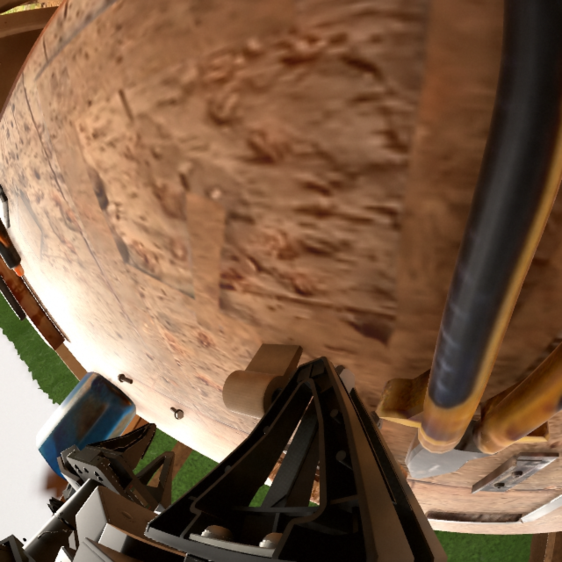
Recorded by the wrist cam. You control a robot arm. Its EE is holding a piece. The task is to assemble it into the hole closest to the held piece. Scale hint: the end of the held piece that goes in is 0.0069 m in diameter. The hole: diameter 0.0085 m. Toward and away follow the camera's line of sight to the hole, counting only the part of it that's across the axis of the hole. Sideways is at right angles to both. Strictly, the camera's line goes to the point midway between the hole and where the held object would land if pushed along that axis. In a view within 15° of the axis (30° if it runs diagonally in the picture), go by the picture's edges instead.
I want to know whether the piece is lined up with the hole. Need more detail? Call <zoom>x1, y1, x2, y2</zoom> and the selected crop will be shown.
<zoom>240, 330, 360, 450</zoom>
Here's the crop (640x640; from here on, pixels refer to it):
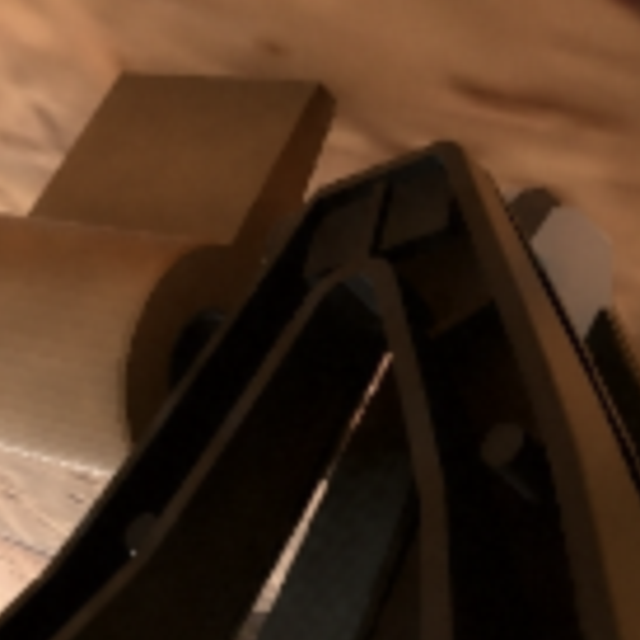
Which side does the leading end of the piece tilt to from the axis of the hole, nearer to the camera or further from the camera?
further
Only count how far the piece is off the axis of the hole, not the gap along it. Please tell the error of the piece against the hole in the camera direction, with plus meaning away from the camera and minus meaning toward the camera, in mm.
+8.1 mm
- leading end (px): x=286, y=253
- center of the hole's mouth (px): x=205, y=368
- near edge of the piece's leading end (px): x=259, y=248
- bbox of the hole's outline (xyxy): [171, 313, 238, 423]
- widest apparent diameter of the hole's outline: 111 px
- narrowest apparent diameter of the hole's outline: 65 px
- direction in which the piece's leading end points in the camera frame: [-0.76, 0.11, 0.64]
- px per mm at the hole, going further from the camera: 7.8
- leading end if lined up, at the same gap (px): x=209, y=368
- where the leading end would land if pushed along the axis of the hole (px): x=282, y=253
